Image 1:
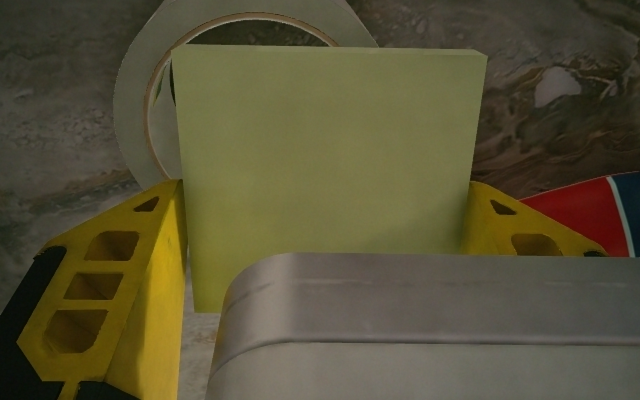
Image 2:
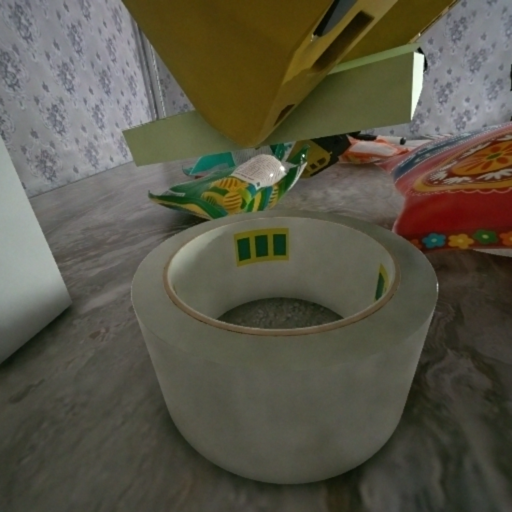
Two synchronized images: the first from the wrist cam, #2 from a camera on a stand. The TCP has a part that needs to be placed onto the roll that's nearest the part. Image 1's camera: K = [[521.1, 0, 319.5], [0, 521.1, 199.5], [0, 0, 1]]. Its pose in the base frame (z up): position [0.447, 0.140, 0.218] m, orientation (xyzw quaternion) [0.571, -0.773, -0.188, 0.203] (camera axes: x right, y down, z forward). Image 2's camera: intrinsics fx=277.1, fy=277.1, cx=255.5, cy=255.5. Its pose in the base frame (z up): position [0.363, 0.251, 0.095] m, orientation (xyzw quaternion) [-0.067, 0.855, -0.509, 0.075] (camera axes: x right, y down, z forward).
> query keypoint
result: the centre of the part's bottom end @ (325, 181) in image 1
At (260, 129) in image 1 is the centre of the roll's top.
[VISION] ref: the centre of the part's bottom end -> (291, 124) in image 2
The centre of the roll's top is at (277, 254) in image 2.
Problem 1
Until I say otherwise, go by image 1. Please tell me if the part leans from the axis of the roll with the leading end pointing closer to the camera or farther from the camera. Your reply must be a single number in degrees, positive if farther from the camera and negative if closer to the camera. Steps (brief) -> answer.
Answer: If it were straight, the part would be seen about 30° from end-on
It's seen about 22° from end-on
Its rear end leans 30 - 22 = 8° closer to the camera, so its leading end points farther from the camera
Final answer: 8
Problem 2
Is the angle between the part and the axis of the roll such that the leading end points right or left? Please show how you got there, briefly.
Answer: Leading end at (325, 181)
10 mm back along its center line: (326, 195)
If it were straight, that would be at (329, 199)
The difference has a component of 2.7 px left
At about 3.69 px/mm, that's 2.7 / 3.69 = 0.7 mm
Its rear end leans asin(0.7 / 10) = 4° that way, so its leading end points right
Final answer: right
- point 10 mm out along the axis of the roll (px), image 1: (260, 141)
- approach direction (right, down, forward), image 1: [-0.10, -0.52, 0.85]
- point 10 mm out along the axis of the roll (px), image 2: (276, 228)
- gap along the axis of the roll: 41.1 mm
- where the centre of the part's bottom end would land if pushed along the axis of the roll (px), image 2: (291, 234)
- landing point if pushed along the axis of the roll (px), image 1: (312, 124)
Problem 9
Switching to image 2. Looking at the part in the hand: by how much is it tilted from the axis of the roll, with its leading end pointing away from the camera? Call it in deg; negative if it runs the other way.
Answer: 2
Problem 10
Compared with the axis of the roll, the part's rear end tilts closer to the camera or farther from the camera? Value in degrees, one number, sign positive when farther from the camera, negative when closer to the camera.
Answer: -2
